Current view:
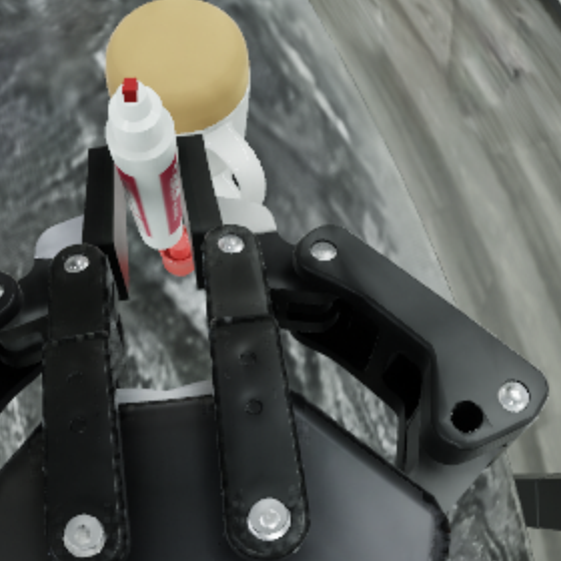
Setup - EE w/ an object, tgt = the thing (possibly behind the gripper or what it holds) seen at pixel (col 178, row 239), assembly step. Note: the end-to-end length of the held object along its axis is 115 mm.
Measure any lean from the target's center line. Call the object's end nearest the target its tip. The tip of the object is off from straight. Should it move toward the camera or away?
toward

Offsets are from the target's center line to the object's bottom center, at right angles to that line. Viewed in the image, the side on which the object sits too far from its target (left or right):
Left

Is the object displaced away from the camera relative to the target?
No
